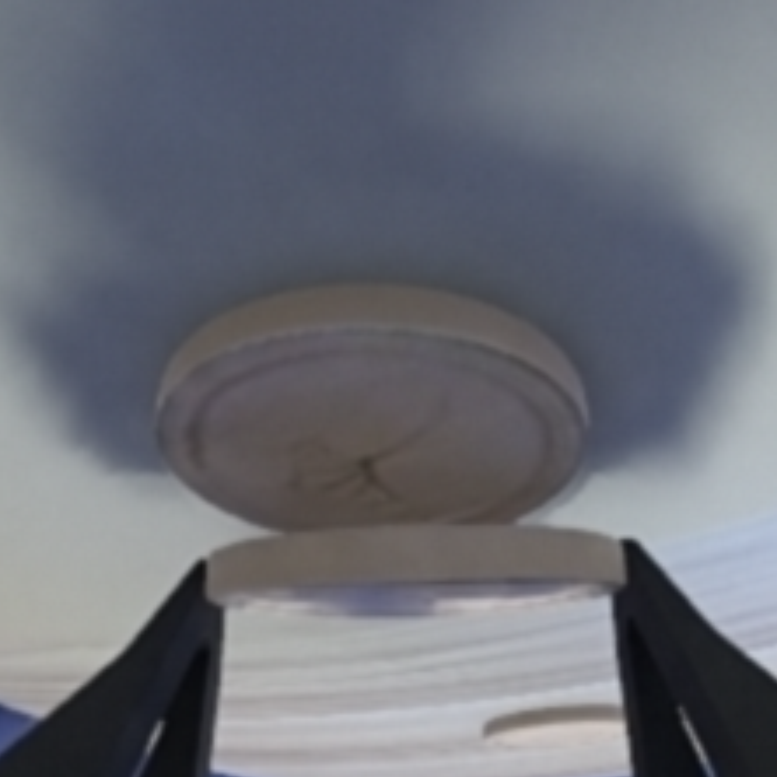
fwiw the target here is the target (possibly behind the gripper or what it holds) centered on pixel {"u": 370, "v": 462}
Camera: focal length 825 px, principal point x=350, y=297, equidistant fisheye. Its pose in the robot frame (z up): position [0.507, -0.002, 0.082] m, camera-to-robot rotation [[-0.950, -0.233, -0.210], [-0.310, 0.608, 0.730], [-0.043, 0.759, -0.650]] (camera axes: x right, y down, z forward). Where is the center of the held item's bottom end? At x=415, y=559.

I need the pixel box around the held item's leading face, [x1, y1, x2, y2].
[208, 523, 621, 581]
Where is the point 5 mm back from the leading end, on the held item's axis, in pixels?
x=415, y=585
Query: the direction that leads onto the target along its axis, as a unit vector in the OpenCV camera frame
[0.04, -0.76, 0.65]
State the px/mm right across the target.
5.5
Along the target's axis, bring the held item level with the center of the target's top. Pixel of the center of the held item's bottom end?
x=415, y=505
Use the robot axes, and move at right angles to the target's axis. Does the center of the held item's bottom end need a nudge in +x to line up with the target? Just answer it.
yes
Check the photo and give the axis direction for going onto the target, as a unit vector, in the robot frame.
[0.00, 0.00, -1.00]
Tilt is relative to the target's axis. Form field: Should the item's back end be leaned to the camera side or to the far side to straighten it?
The back end should be leaned 15° to the camera side.
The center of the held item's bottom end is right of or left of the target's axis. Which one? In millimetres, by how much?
right, 9 mm
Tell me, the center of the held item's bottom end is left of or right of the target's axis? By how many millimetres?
right, 9 mm
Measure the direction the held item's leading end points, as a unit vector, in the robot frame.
[0.12, -0.23, -0.97]
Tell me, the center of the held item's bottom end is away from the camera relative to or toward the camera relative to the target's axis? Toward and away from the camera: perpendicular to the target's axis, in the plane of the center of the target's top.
away
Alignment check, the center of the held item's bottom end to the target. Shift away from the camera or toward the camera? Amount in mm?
toward, 18 mm
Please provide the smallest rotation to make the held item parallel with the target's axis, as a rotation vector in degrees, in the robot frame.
[13, 7, 0]
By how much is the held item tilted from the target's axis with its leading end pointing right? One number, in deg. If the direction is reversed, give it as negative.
-2
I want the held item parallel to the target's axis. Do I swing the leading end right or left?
right
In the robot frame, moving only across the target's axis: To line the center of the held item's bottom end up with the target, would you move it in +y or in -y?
-y
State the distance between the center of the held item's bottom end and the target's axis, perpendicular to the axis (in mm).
20 mm
